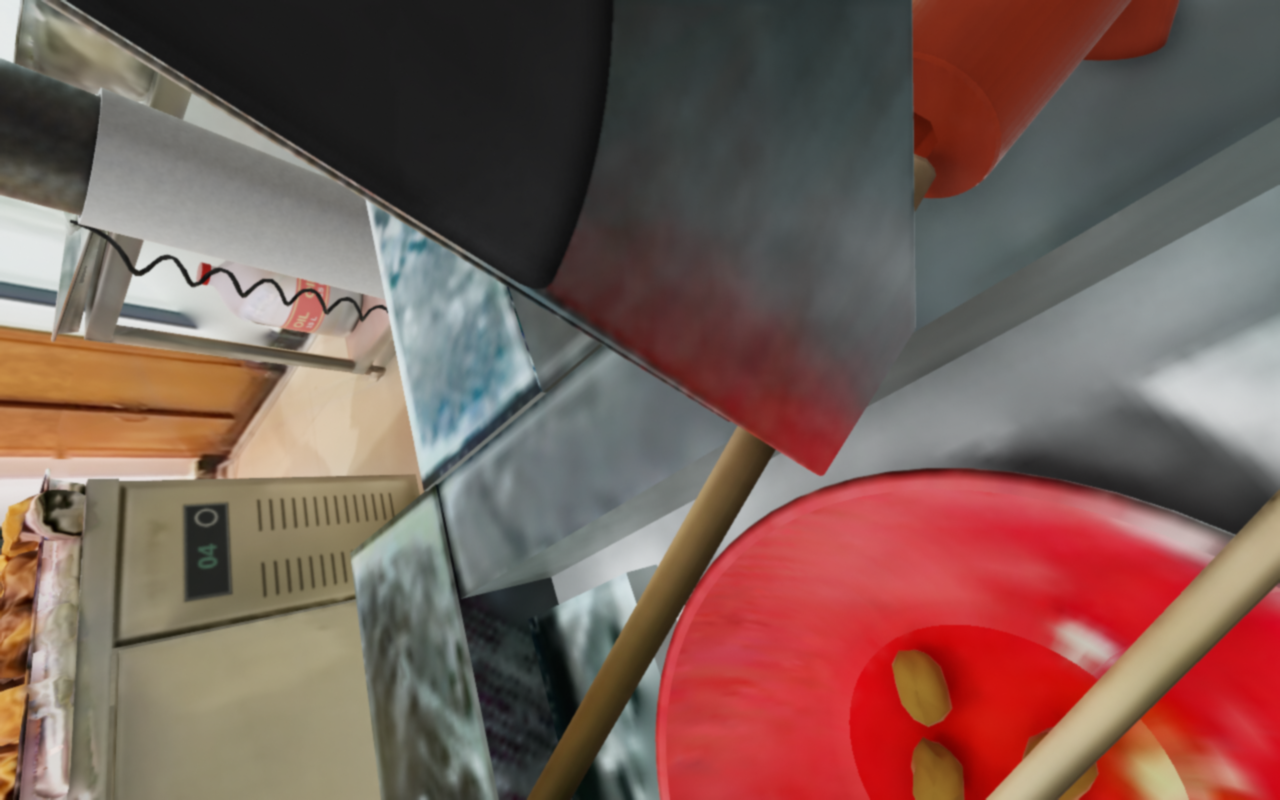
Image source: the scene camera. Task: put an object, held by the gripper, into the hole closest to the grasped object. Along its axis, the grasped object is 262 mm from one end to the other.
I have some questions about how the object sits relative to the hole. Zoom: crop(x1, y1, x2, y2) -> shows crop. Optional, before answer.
crop(850, 70, 1000, 220)
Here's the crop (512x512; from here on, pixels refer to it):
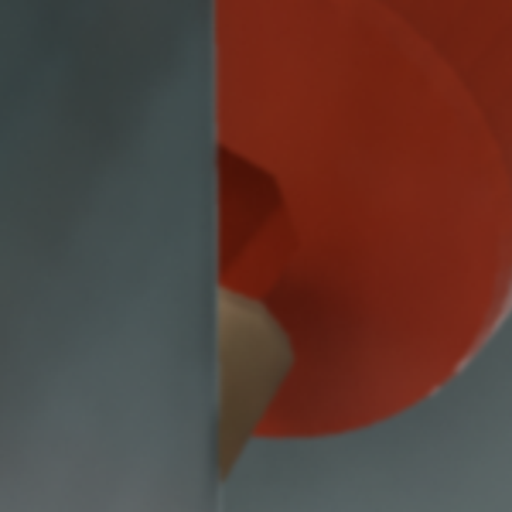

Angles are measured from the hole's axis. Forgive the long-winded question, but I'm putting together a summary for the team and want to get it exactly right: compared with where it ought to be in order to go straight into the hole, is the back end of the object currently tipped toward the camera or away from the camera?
Away

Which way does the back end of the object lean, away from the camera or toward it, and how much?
Away from the camera, 10 degrees.

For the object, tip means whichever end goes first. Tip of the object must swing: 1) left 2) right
2

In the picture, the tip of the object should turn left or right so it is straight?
right

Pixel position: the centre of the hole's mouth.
[200, 221]

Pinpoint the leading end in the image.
[220, 315]

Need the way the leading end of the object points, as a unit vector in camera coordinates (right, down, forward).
[0.47, -0.87, -0.12]

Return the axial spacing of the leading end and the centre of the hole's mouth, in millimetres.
2.4

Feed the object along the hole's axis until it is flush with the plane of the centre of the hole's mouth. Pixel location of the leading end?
[260, 267]

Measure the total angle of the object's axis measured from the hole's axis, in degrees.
14
